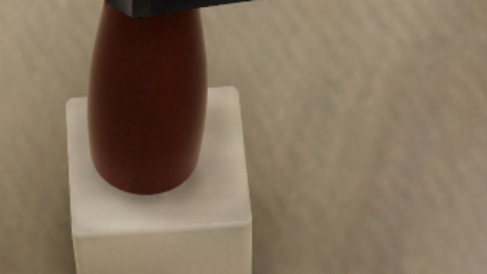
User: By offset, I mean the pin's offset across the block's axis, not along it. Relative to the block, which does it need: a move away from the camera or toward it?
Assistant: away

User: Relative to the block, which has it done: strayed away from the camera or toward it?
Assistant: toward

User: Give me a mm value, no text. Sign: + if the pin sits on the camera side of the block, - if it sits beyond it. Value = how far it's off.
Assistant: 0.8

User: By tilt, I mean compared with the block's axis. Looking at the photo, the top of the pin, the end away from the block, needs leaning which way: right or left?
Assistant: left

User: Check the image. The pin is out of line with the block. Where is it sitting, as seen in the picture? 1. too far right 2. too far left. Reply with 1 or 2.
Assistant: 2
